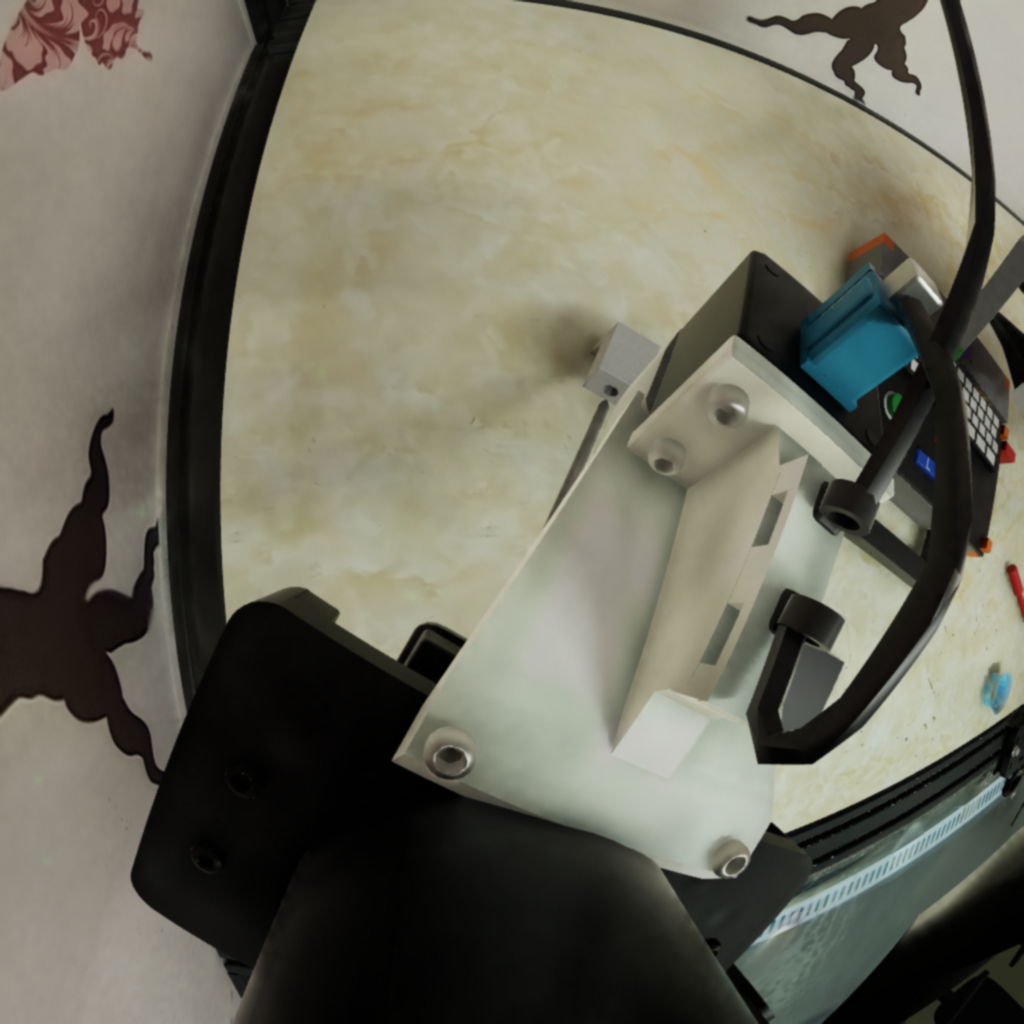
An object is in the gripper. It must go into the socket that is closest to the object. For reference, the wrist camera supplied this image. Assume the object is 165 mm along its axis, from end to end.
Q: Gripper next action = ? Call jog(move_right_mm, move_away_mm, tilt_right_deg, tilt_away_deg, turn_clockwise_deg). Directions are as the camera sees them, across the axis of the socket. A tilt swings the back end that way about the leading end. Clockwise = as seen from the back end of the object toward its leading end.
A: jog(-0.2, -2.3, 1, 16, 0)
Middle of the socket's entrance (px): (609, 390)
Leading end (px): (606, 401)
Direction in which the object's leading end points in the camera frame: [0.38, -0.73, 0.56]
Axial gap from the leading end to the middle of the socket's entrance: 5 mm
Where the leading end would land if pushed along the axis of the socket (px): (609, 393)
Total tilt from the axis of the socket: 16°
